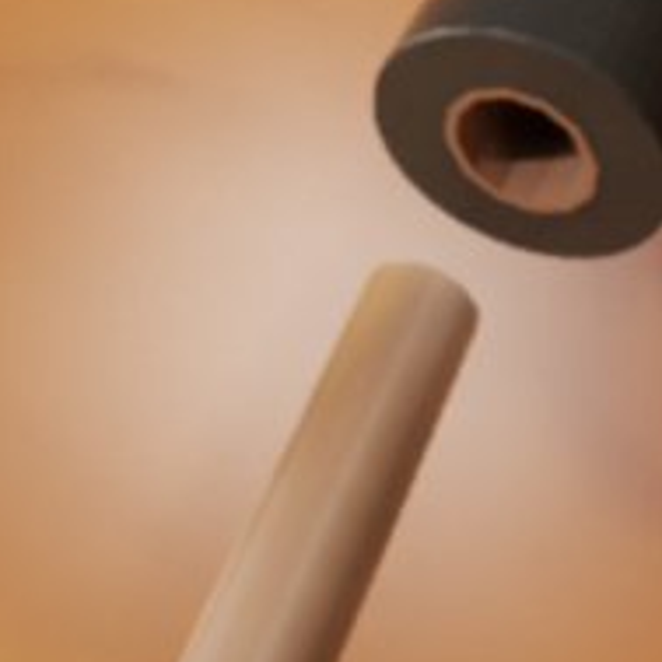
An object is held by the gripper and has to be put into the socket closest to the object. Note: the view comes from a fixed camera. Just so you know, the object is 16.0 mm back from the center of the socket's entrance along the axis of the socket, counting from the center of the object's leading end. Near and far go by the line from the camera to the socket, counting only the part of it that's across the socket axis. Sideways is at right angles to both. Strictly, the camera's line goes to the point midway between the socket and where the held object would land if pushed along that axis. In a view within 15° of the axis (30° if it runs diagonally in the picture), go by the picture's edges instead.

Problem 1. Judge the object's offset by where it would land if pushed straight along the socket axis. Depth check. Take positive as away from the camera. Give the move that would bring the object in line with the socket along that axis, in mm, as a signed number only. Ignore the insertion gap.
+1.5

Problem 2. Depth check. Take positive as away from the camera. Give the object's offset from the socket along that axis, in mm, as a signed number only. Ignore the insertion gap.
-1.5

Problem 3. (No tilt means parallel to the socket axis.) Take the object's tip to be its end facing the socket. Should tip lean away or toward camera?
away

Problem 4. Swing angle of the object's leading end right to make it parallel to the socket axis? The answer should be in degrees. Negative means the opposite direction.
+3

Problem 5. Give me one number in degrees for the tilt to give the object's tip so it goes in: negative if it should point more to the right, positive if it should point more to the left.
-3°
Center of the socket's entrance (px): [520, 152]
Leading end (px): [426, 294]
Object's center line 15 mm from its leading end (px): [336, 487]
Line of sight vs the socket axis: 54°
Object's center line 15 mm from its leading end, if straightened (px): [329, 478]
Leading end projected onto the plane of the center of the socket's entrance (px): [510, 134]
